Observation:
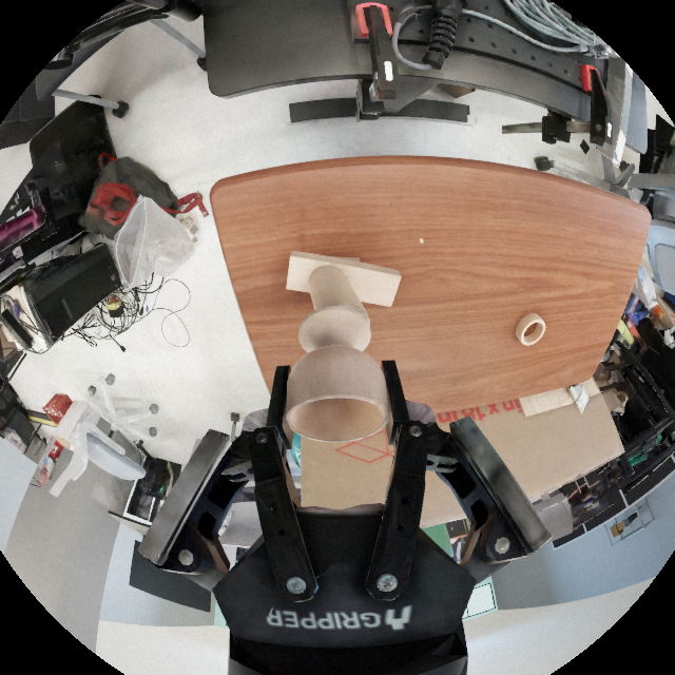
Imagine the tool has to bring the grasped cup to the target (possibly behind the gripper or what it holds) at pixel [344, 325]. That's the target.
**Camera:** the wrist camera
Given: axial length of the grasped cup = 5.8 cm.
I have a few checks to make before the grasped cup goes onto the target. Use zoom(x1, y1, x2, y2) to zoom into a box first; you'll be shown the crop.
zoom(230, 250, 430, 450)
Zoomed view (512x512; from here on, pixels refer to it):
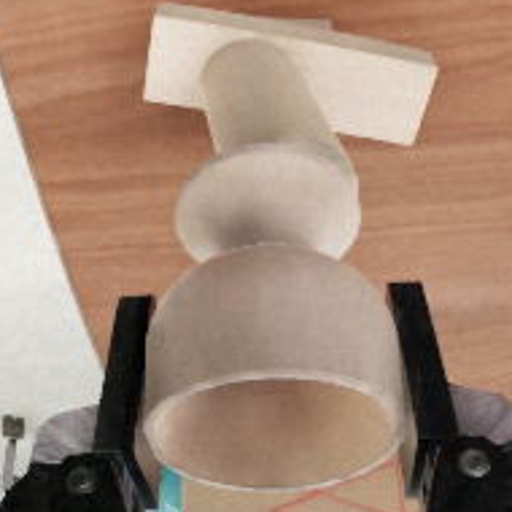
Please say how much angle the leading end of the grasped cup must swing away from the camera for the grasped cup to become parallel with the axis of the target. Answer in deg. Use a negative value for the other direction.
9
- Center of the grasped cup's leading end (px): (267, 211)
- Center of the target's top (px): (292, 192)
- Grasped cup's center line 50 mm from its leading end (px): (273, 405)
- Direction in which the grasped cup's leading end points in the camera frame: [-0.03, -0.71, 0.70]
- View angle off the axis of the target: 34 degrees
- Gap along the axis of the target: 10 mm
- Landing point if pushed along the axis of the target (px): (266, 187)
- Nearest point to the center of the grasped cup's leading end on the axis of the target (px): (294, 215)
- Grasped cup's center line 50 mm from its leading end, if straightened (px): (272, 379)
